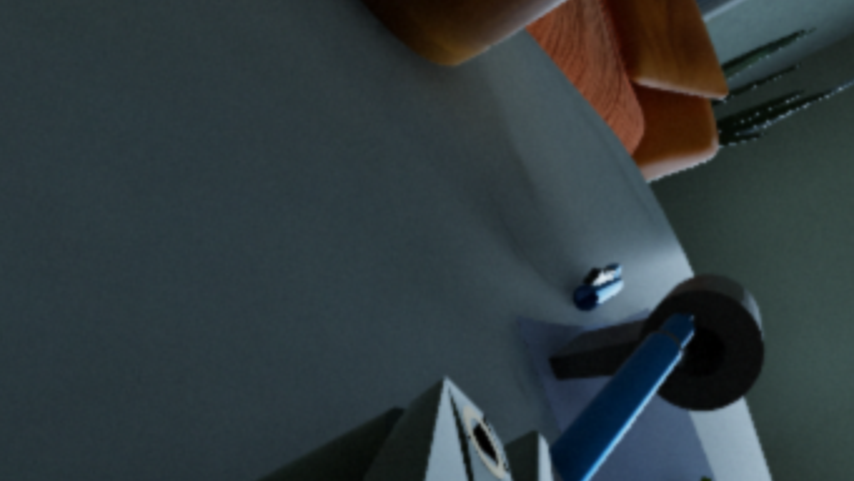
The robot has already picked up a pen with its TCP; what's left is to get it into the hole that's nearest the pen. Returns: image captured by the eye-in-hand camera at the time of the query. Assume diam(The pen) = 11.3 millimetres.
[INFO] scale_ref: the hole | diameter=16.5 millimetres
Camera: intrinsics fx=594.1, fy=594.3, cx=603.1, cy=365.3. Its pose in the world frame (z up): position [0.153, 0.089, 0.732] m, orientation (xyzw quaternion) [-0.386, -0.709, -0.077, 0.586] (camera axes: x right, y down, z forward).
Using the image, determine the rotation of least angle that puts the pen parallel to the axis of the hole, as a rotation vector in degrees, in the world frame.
[-9, -17, -8]
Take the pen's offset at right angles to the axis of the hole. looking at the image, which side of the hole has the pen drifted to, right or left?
left
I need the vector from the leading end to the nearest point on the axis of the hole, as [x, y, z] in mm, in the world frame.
[5.9, 11.4, -2.3]
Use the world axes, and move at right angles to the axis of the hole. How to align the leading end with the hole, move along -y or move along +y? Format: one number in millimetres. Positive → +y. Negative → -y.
+11.4
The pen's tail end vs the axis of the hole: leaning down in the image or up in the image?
down
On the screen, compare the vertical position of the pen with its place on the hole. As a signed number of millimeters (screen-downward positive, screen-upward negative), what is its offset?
-12.7 mm
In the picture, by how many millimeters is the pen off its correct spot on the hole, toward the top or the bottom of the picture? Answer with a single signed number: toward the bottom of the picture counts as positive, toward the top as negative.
-12.7 mm
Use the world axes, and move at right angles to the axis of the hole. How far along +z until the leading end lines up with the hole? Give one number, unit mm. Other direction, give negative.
-2.3
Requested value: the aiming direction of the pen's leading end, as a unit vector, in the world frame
[-0.90, 0.30, 0.32]
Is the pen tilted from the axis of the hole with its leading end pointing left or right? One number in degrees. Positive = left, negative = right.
-14
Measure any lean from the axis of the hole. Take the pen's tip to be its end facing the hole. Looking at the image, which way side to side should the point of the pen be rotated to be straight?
Left
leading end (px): [690, 315]
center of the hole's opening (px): [699, 352]
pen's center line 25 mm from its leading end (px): [661, 350]
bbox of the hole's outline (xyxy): [673, 327, 725, 377]
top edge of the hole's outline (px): [700, 327]
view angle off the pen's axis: 31°
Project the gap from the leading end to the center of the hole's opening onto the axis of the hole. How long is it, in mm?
Unclear from nearly end-on: probably 0 to 11 mm. A side view would help.
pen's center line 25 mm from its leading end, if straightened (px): [682, 330]
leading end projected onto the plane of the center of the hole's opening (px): [690, 313]
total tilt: 21°
